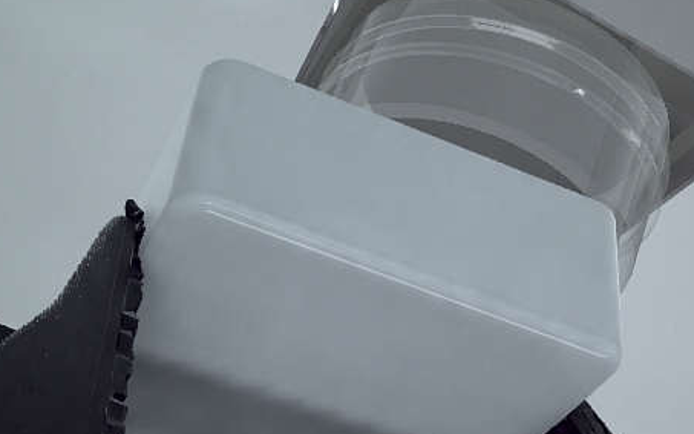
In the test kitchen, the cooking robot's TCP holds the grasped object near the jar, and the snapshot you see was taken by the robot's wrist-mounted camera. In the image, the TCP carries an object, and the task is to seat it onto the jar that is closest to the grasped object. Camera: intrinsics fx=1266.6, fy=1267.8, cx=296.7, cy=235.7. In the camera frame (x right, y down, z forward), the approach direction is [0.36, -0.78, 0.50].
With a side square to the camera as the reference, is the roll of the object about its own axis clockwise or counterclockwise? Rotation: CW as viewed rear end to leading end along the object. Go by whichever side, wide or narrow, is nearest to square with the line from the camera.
Clockwise

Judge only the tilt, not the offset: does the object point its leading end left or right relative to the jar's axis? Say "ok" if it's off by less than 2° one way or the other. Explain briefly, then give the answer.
Leading end at (335, 262)
20 mm back along its center line: (320, 375)
If it were straight, that would be at (284, 379)
The difference has a component of 32.4 px right
At about 7.37 px/mm, that's 32.4 / 7.37 = 4.4 mm
Its rear end leans asin(4.4 / 20) = 13° that way, so its leading end points left
Answer: Left

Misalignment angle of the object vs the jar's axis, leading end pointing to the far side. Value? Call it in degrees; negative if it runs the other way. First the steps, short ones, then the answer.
If it were straight, the object would be seen about 60° from end-on
It's seen about 50° from end-on
Its rear end leans 60 - 50 = 10° to the near side, so its leading end points to the far side
Answer: 10

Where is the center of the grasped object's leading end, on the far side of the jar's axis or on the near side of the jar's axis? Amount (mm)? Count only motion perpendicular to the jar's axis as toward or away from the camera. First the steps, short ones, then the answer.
Leading end at (335, 262), jar at (456, 224)
Gap along the axis ≈ 12.5 mm
Pushed straight on, it lands at (364, 196)
Its miss has a component of 9.2 px to the far side
Scale that way ≈ 3.7 px/mm
Offset = 9.2 / 3.7 = 2.5 mm
Answer: Far side, 2.5 mm
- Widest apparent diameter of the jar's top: 354 px
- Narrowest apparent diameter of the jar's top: 193 px
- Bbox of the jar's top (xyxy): [293, 102, 634, 326]
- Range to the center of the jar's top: 18.8 cm
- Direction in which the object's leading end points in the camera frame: [0.12, -0.75, 0.66]
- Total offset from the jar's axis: 14.3 mm
